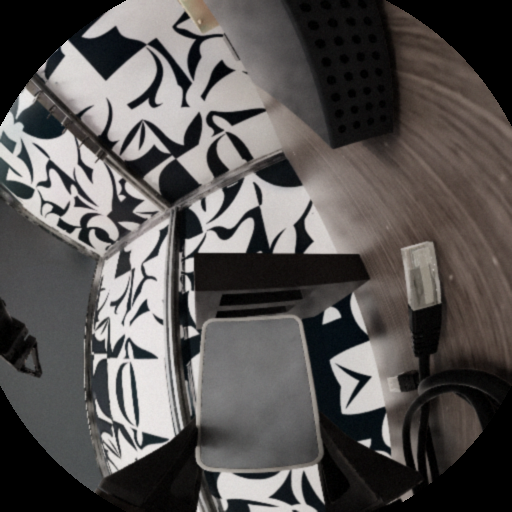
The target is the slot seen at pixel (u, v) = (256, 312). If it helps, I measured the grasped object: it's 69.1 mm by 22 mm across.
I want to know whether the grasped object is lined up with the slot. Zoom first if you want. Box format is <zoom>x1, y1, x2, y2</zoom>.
<zoom>120, 220, 400, 500</zoom>
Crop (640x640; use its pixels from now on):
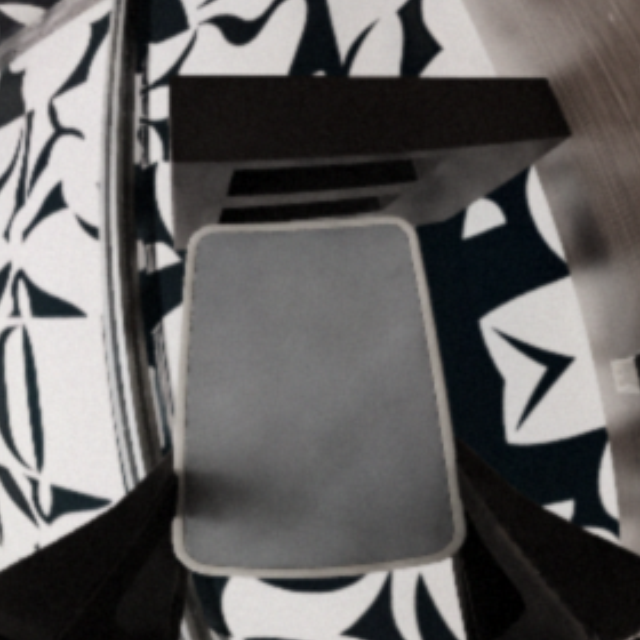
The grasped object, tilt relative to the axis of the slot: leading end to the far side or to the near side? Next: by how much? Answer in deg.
15.2° to the far side
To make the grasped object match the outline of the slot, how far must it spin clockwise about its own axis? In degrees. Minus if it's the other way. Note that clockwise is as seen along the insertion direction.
+15.0
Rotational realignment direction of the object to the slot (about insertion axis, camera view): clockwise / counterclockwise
clockwise
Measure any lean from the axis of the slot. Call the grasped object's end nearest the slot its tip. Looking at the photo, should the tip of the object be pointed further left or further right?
It should be pointed further left.
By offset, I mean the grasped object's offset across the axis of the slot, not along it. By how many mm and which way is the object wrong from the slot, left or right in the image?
4.7 mm left
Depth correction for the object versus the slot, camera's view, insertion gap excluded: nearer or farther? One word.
farther
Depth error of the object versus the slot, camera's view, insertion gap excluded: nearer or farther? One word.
nearer
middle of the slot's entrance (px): (311, 211)
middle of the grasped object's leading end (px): (302, 236)
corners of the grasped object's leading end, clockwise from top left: (201, 223), (402, 213), (393, 244), (214, 253)
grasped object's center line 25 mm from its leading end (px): (306, 309)
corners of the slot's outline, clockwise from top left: (222, 208), (405, 192), (381, 211), (217, 225)
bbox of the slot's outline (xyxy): [217, 192, 405, 225]
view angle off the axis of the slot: 74.5°
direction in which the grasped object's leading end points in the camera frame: [-0.05, -0.68, 0.73]
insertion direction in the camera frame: [-0.17, -0.83, 0.52]
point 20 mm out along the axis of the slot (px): (321, 261)
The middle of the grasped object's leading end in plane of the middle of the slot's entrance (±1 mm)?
no
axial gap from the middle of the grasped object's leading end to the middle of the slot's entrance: 14.5 mm
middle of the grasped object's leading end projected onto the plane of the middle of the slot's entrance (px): (295, 195)
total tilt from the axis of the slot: 16.4°
